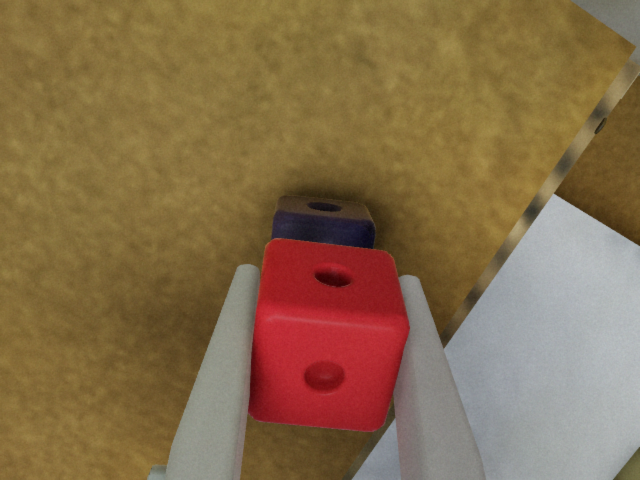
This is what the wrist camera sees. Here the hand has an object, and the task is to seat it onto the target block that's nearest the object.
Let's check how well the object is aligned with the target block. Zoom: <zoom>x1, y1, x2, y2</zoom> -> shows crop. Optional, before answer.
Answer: <zoom>160, 110, 490, 440</zoom>
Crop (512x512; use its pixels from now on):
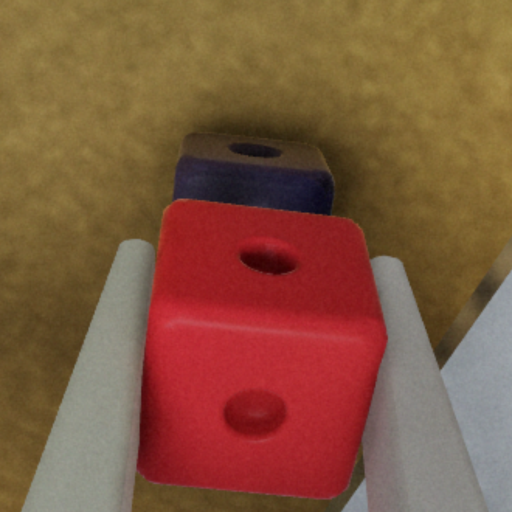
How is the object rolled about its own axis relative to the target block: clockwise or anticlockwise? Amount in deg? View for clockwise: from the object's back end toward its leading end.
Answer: 1 deg clockwise
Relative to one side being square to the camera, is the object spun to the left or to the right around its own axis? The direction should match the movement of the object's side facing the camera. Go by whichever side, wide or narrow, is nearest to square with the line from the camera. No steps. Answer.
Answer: right
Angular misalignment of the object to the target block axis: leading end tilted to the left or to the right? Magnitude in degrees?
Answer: 1 deg right
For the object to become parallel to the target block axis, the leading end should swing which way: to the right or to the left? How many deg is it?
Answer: 1 deg left
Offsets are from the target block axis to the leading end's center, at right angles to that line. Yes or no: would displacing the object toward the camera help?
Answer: No
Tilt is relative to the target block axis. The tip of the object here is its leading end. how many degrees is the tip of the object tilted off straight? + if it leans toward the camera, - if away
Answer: +12°
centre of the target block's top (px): (247, 246)
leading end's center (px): (251, 285)
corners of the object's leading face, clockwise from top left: (167, 192), (361, 215), (326, 368), (149, 349)
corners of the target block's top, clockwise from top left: (178, 163), (334, 180), (313, 324), (163, 309)
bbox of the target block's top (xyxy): [163, 163, 334, 324]
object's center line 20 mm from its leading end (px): (253, 357)
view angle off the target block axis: 19 deg
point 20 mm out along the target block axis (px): (250, 279)
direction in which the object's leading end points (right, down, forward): [-0.01, -0.48, 0.88]
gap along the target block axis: 35.8 mm
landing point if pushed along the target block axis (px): (247, 223)
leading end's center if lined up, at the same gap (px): (252, 311)
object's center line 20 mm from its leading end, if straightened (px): (255, 332)
